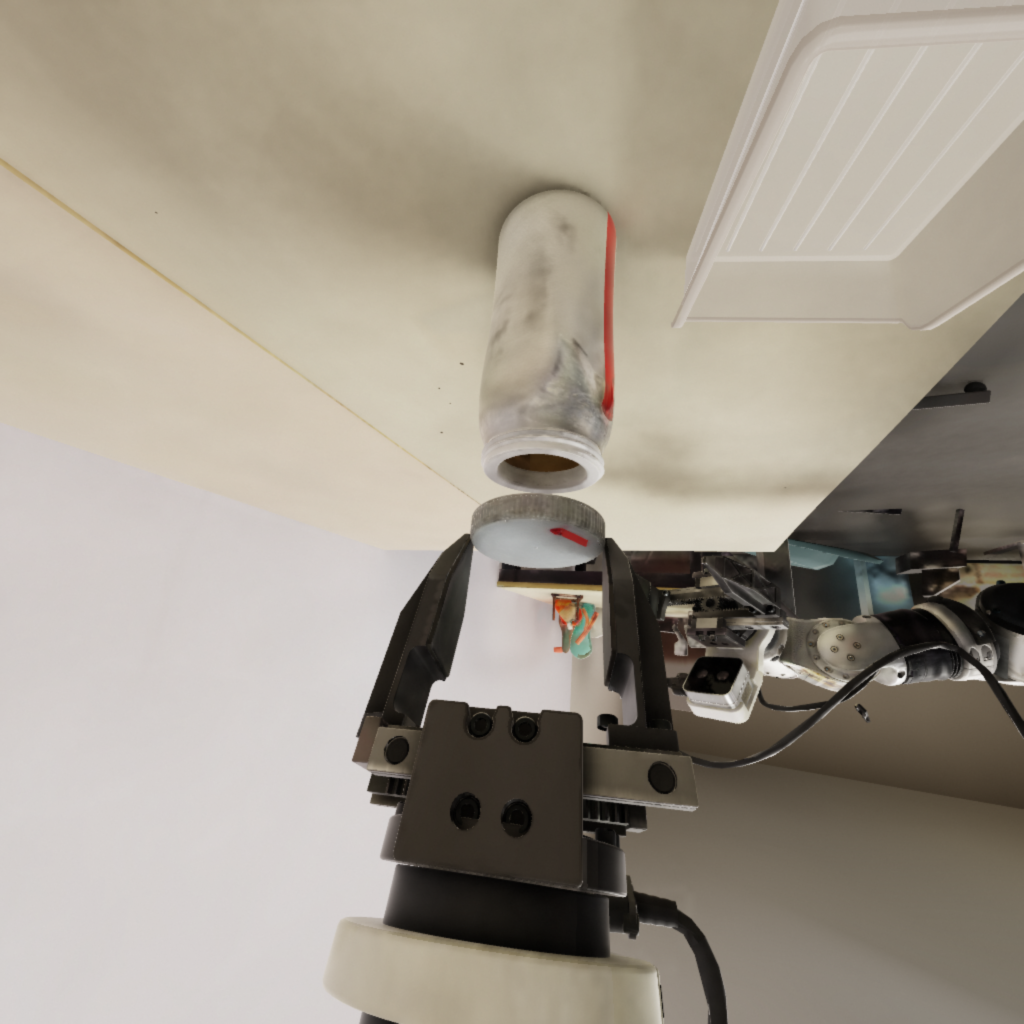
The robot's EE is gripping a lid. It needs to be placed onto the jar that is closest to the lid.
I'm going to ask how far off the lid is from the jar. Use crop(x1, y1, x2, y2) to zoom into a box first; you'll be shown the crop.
crop(490, 410, 700, 620)
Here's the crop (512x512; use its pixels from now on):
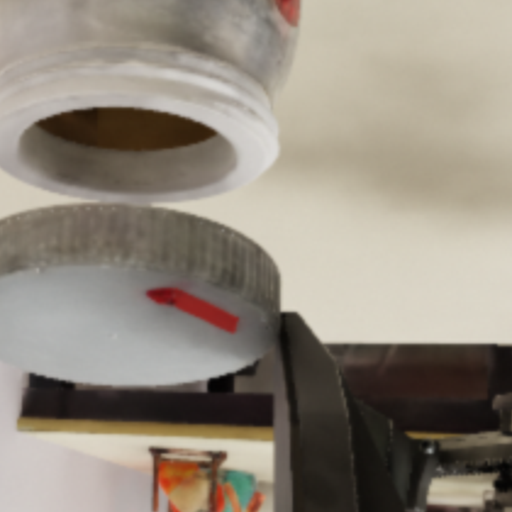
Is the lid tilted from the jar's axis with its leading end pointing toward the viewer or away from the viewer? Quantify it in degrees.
Away, 10 deg
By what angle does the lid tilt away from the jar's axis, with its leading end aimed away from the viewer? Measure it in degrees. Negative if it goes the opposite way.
10
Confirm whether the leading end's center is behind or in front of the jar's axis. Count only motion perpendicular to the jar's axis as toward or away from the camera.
Behind
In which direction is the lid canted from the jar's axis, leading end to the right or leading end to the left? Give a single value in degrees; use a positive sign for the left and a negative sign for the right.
0
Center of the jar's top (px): (124, 157)
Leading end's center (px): (116, 279)
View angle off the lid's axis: 65 deg
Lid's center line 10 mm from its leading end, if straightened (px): (112, 342)
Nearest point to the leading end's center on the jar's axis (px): (117, 260)
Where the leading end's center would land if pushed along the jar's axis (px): (122, 183)
